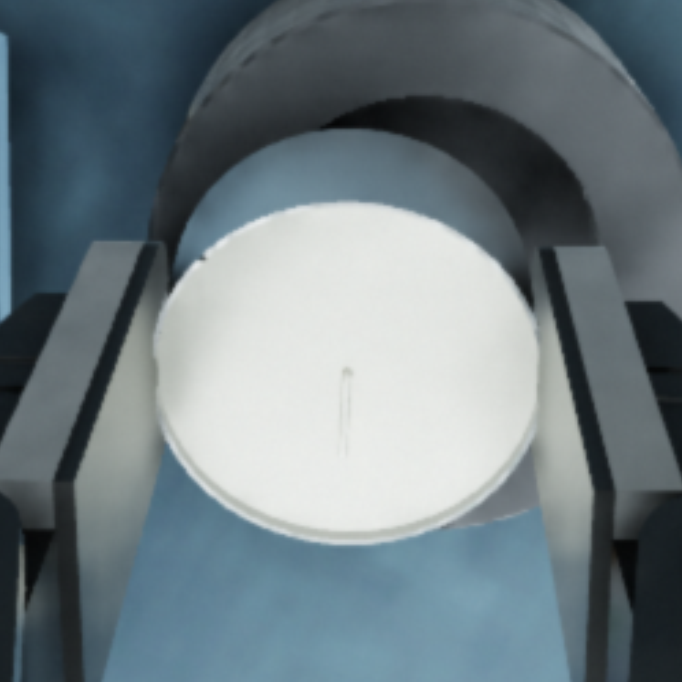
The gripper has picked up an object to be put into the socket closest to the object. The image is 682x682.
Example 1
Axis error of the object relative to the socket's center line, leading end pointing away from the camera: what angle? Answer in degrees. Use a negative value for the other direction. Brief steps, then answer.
If it were straight, the object would be seen about 25° from end-on
It's seen about 34° from end-on
Its tail end leans 34 - 25 = 9° away from the camera, so its leading end points toward the camera
Final answer: -9
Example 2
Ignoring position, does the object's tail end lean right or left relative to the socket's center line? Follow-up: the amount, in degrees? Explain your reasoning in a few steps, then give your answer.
Leading end at (351, 288)
10 mm back along its center line: (348, 346)
If it were straight, that would be at (350, 332)
The difference has a component of 1.7 px left
At about 10.05 px/mm, that's 1.7 / 10.05 = 0.2 mm
Its tail end leans asin(0.2 / 10) = 1° that way, so its leading end points right
Final answer: Left, 1 deg
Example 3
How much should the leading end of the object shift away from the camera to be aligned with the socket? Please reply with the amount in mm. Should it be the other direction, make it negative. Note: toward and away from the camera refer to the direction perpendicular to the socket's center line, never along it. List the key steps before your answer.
Leading end at (351, 288), socket at (424, 270)
Gap along the axis ≈ 5.1 mm
Pushed straight in, it lands at (352, 267)
Its miss has a component of 5.3 px toward the camera
Scale that way ≈ 8.66 px/mm
Offset = 5.3 / 8.66 = 0.6 mm
Final answer: 0.6
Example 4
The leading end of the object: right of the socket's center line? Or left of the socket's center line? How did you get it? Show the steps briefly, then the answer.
Leading end at (351, 288), socket at (424, 270)
Gap along the axis ≈ 5.1 mm
Pushed straight in, it lands at (352, 267)
Its miss has a component of 71.8 px left
Scale that way ≈ 9.01 px/mm
Offset = 71.8 / 9.01 = 8.0 mm
Final answer: Left
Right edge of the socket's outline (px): (603, 265)
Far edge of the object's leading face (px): (358, 439)
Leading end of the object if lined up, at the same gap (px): (426, 291)
